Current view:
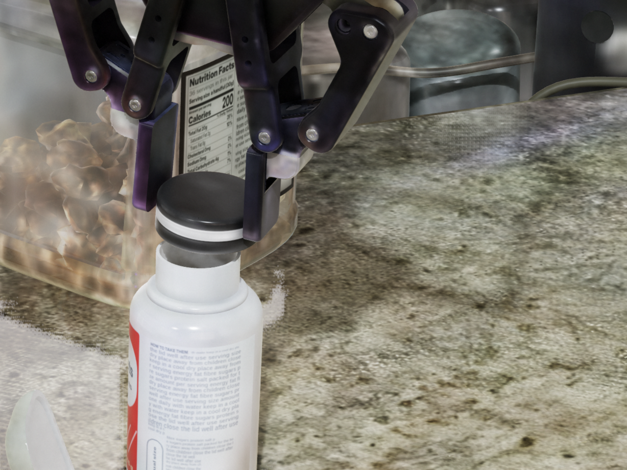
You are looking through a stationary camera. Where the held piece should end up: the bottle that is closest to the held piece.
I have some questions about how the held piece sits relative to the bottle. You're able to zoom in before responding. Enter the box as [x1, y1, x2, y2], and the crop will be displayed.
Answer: [130, 140, 310, 320]
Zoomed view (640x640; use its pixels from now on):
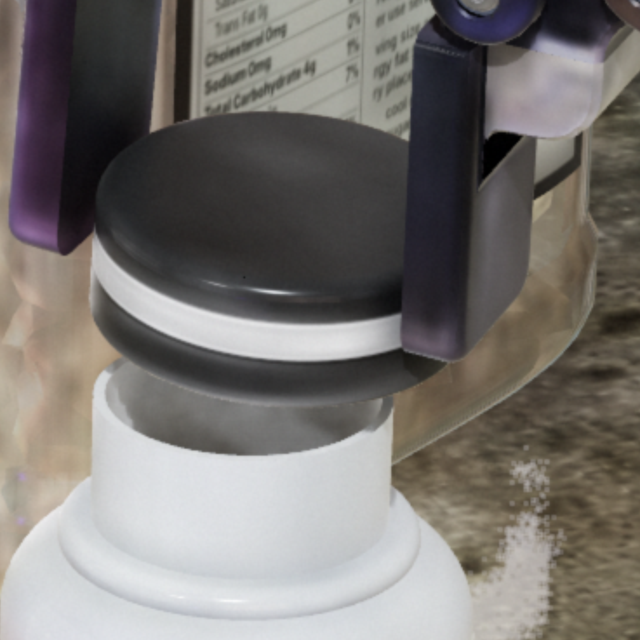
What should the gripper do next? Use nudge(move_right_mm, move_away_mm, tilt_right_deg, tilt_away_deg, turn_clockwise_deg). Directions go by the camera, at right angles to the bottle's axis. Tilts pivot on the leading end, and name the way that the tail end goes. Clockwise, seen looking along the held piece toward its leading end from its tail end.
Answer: nudge(-3.4, -3.0, -2, 5, 0)
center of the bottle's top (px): (244,395)
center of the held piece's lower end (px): (278,315)
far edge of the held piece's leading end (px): (282,223)
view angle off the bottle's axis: 65°
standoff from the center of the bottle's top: 8.1 mm
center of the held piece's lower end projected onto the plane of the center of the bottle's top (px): (276,385)
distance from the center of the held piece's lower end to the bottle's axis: 4.5 mm
